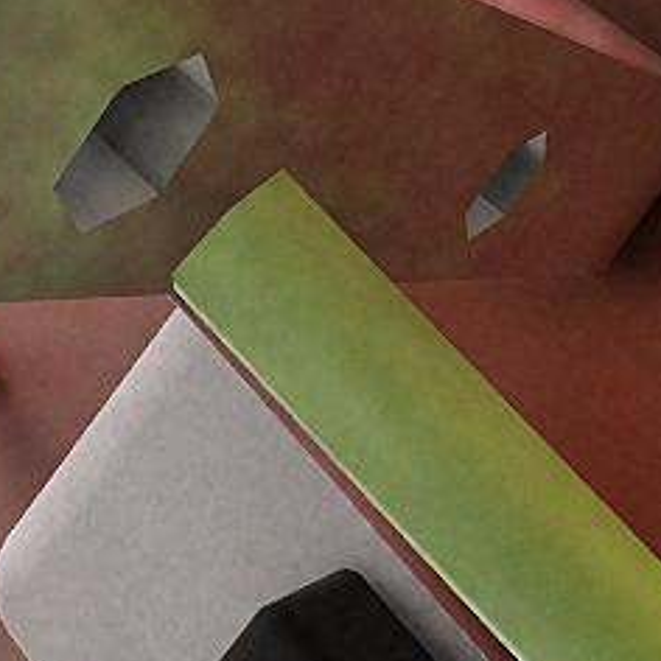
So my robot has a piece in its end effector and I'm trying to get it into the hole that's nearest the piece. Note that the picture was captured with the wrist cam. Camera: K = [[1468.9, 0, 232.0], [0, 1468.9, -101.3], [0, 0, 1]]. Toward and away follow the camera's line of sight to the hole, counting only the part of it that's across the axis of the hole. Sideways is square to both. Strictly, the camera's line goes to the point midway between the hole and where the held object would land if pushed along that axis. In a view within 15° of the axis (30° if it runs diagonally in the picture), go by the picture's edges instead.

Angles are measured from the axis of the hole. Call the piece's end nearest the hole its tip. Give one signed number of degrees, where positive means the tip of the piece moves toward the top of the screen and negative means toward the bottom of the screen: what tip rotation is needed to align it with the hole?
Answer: -4.7

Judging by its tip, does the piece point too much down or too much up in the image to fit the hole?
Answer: up

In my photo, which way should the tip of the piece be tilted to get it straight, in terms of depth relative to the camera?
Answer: Away from the camera

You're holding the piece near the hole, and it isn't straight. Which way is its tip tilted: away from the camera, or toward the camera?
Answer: toward
